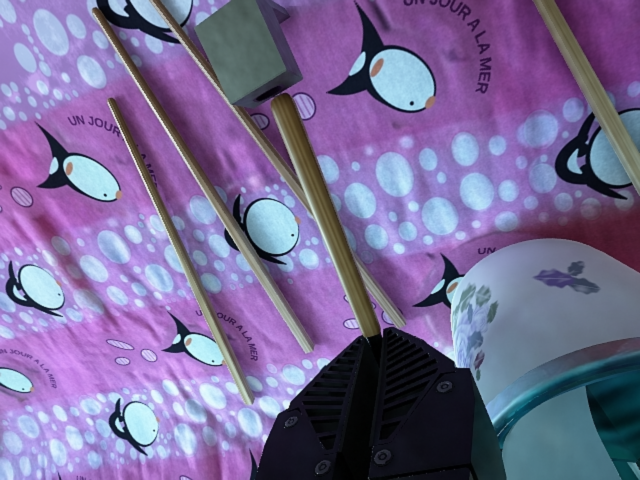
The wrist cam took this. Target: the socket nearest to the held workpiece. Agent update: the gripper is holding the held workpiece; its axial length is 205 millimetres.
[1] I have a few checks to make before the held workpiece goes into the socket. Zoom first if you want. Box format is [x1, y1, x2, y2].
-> [220, 50, 340, 170]
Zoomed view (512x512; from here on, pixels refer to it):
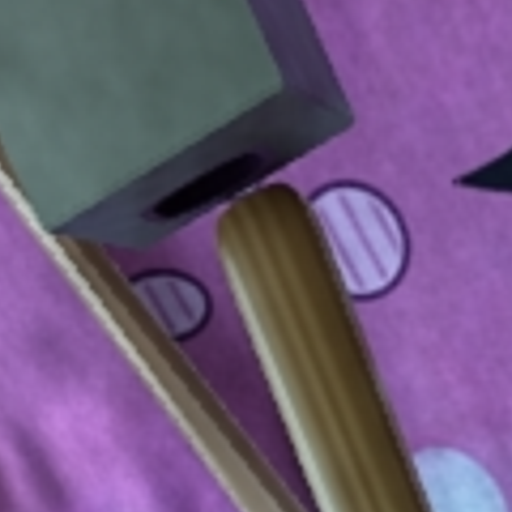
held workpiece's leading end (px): (254, 200)
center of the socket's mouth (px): (210, 185)
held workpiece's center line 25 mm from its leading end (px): (347, 435)
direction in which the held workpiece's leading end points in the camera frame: [-0.37, -0.93, 0.00]
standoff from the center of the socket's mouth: 2 mm
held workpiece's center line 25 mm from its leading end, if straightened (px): (362, 435)
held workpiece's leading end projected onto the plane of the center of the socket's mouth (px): (247, 184)

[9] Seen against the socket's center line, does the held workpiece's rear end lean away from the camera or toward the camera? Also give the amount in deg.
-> toward, 8°

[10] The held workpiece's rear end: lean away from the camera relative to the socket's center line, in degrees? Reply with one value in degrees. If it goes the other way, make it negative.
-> -8

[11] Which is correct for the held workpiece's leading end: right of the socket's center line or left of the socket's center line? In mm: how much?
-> right, 3 mm

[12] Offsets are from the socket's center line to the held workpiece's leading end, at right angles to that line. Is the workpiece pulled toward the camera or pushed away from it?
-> pushed

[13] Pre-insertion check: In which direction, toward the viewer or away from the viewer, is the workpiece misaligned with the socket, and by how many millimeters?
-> Away from the viewer, 5 mm
